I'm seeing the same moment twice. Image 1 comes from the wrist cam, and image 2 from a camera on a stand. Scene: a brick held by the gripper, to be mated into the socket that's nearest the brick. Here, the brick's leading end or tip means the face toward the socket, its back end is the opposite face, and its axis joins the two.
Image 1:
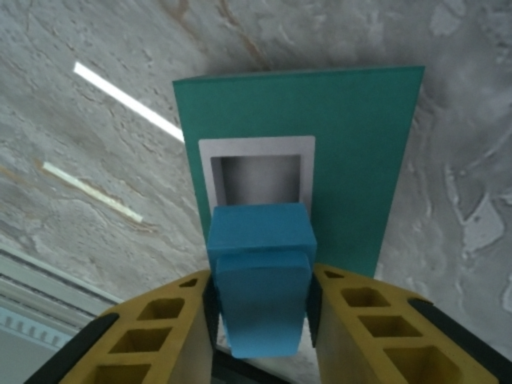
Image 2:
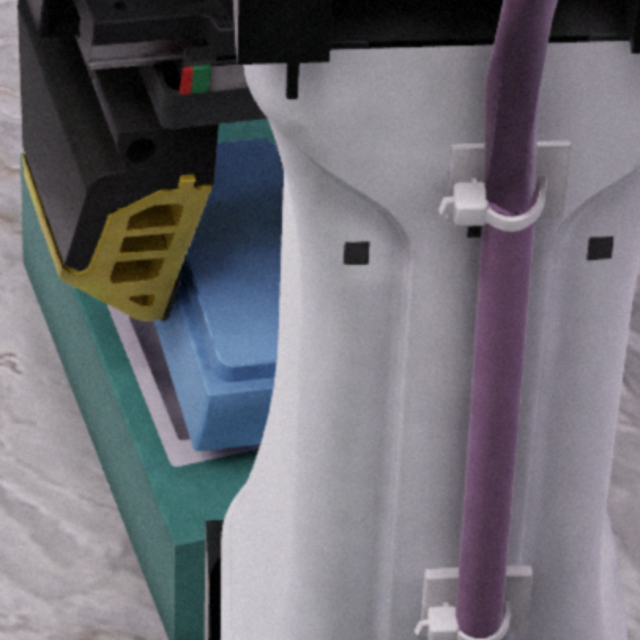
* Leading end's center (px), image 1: (260, 263)
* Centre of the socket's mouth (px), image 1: (260, 229)
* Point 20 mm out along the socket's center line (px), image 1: (257, 263)
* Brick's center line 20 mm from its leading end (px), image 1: (263, 309)
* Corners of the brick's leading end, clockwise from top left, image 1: (213, 206), (304, 202), (293, 302), (230, 305)
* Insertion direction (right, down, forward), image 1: [0.08, -0.48, 0.87]
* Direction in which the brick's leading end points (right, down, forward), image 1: [-0.03, -0.58, 0.81]
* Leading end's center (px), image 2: (229, 323)
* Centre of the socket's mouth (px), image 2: (213, 314)
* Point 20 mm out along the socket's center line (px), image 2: (214, 247)
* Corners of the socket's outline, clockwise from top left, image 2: (91, 224), (245, 193), (339, 407), (179, 441)
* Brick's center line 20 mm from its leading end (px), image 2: (244, 263)
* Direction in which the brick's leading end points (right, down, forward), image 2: [-0.14, 0.63, 0.76]
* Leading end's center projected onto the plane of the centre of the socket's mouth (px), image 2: (228, 351)
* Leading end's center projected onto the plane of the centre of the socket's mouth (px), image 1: (262, 249)
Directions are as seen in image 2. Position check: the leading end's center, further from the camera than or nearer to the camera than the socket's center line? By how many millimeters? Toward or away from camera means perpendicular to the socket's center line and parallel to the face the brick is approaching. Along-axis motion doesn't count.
Nearer, 10.9 mm
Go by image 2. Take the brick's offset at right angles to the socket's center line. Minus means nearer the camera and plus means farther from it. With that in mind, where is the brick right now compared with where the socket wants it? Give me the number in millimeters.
-10.9 mm
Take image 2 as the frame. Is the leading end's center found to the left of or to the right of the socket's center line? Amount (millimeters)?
Right, 3.5 mm
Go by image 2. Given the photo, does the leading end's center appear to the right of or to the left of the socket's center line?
Right
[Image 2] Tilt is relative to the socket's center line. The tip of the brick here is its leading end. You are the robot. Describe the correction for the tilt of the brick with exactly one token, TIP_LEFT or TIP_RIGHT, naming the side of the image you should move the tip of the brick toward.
TIP_RIGHT
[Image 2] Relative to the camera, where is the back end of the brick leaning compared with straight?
Toward the camera
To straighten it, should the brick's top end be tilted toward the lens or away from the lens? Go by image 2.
Away from the lens, 5 degrees.
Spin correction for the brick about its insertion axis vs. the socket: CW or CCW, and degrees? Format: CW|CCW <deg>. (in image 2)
CCW 2
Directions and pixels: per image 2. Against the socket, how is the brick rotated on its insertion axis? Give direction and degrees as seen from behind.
Clockwise 2°
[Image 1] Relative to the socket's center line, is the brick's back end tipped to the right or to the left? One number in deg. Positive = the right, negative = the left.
7
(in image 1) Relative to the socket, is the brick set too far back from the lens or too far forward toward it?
Too far back from the lens, 11.4 mm.
